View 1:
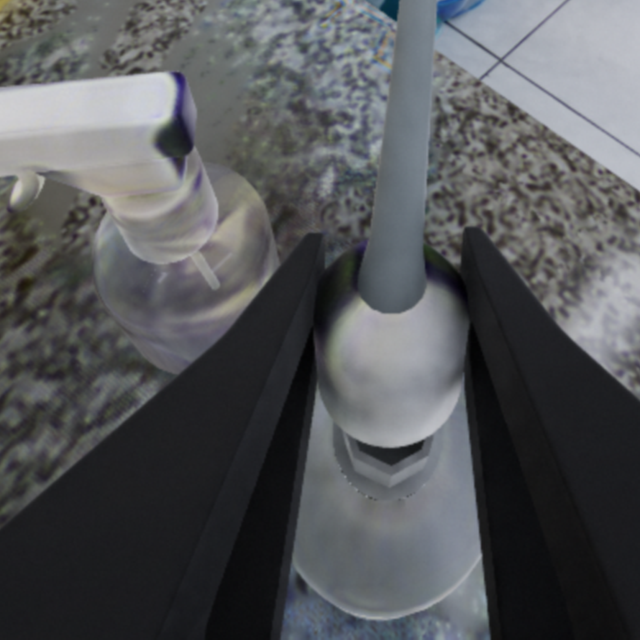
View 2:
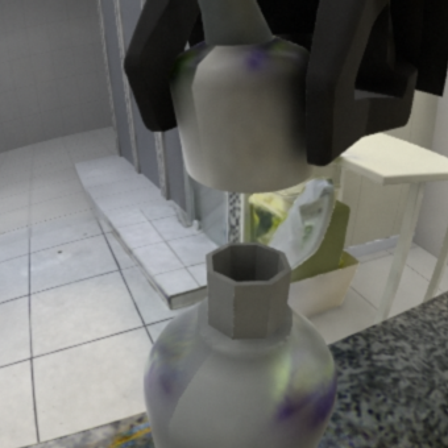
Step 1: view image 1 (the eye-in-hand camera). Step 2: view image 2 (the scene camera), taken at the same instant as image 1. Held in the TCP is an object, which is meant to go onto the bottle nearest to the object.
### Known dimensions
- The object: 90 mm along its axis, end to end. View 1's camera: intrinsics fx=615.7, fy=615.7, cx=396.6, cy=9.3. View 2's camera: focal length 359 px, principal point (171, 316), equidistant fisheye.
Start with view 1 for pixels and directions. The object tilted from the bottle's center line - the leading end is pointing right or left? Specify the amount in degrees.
right, 1 degree
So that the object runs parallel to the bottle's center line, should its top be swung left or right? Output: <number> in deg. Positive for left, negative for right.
-1
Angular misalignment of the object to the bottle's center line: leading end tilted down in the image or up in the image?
down
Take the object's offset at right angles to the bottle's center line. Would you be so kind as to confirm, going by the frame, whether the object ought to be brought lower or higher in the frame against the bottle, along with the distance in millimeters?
Lower, 1.7 mm
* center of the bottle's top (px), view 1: (390, 412)
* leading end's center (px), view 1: (390, 366)
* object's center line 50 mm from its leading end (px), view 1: (395, 152)
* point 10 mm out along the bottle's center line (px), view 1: (391, 399)
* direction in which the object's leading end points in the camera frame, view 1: [-0.02, 0.86, 0.51]
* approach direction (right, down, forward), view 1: [-0.04, 0.71, 0.71]
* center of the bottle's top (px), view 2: (247, 261)
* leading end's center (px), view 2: (251, 157)
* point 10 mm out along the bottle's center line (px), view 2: (249, 221)
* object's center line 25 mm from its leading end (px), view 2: (238, 27)
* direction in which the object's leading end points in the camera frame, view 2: [0.18, 0.60, 0.78]
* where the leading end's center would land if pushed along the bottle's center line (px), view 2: (248, 265)
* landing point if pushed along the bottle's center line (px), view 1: (386, 402)
